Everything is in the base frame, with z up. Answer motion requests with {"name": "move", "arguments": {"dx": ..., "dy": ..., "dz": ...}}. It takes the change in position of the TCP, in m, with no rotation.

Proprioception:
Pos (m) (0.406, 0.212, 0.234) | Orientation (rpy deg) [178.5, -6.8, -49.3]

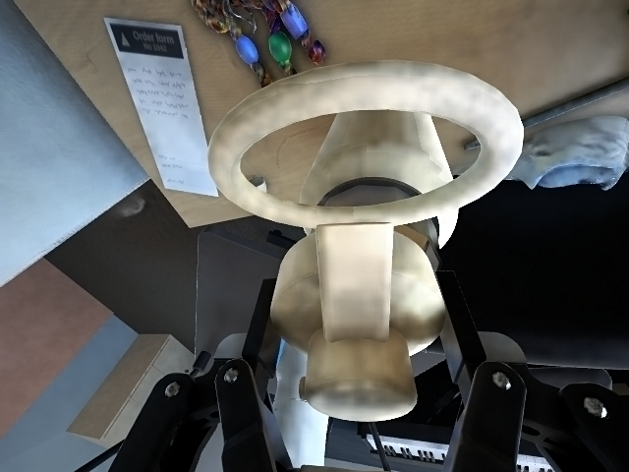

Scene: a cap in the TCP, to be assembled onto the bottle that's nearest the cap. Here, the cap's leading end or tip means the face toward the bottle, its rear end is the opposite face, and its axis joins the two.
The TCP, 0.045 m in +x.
{"name": "move", "arguments": {"dx": 0.045, "dy": 0.000, "dz": 0.000}}
